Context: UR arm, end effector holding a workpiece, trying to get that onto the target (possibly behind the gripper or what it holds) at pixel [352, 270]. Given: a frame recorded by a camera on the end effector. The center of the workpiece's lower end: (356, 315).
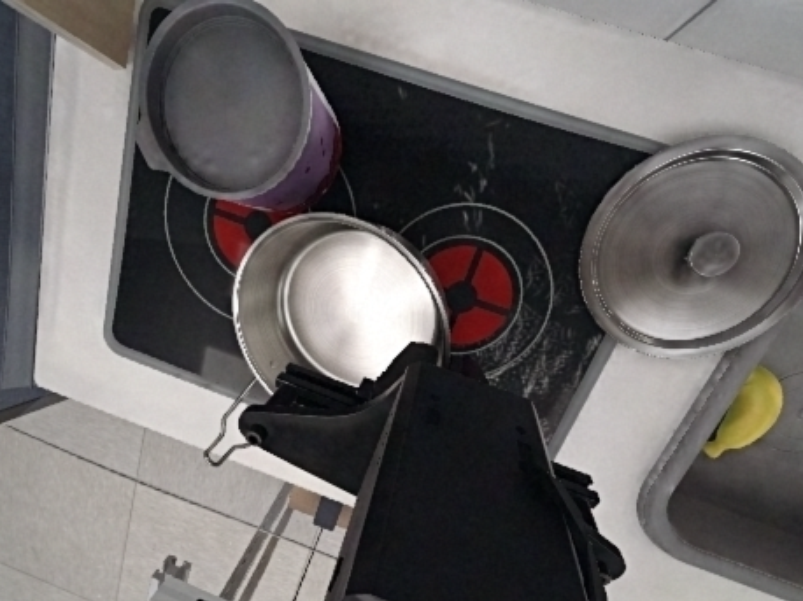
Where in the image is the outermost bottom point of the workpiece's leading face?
(362, 391)
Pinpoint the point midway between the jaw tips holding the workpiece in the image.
(437, 366)
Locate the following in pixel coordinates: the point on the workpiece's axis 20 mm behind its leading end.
(338, 330)
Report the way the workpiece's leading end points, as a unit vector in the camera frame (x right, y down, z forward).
[0.36, -0.38, 0.86]
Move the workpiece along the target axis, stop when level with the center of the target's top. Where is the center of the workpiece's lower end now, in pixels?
(362, 309)
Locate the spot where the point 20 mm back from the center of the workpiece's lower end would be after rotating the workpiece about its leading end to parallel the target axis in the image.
(348, 323)
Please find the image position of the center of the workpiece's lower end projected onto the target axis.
(345, 272)
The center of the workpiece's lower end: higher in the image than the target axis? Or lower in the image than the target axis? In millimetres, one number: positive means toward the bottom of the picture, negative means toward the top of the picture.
20.5
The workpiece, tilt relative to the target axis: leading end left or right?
Right
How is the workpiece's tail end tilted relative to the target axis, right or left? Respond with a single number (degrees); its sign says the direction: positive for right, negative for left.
-13
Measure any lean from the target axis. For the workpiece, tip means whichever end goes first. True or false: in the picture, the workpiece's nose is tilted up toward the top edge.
True
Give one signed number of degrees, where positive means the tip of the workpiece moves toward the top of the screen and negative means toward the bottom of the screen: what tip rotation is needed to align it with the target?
-10
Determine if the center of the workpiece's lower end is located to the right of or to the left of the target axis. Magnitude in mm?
Right, 5.4 mm
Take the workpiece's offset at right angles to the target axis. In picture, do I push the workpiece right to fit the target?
No
